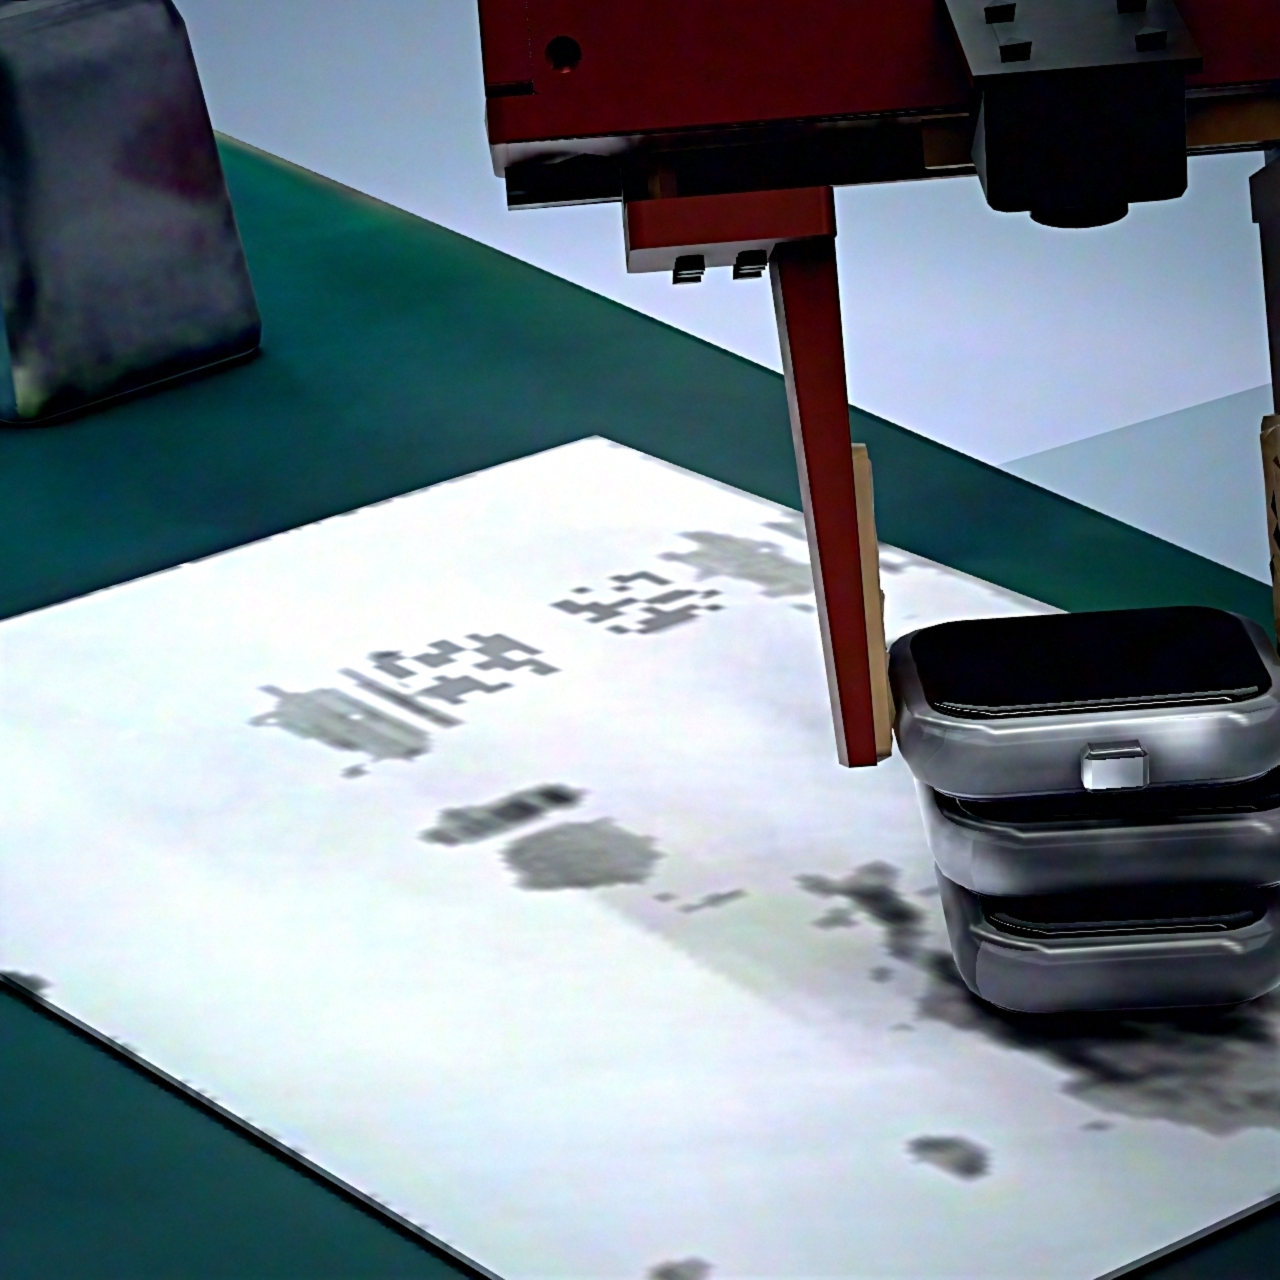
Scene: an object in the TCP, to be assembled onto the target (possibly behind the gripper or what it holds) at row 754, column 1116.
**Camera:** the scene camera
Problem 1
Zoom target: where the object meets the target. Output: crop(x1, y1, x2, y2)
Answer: crop(700, 460, 1280, 1040)
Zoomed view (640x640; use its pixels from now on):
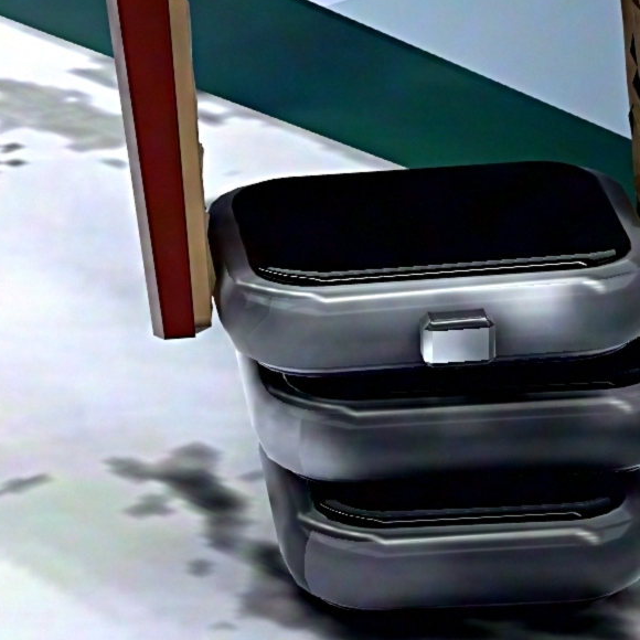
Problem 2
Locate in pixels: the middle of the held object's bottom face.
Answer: (430, 328)
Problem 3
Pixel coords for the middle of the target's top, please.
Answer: (459, 324)
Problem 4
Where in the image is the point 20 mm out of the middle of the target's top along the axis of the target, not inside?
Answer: (460, 166)
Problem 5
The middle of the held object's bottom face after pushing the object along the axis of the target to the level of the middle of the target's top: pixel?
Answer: (430, 342)
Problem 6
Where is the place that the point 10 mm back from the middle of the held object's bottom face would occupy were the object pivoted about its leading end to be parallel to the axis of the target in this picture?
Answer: (430, 249)
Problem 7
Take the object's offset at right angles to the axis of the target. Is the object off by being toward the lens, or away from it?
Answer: Toward the lens, 5 mm.
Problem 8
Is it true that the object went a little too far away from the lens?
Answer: No
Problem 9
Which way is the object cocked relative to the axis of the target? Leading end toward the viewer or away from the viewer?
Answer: Toward
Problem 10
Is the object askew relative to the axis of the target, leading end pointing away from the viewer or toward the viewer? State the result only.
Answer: Toward
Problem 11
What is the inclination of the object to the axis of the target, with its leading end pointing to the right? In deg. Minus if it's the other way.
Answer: 1
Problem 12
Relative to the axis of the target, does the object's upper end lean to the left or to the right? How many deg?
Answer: Left, 1 degree
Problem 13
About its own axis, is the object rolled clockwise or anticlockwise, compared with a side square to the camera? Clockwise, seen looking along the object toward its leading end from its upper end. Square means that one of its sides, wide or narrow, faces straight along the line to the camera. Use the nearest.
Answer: Anticlockwise
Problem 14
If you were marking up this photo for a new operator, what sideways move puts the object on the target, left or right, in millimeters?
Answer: Right, 3 mm
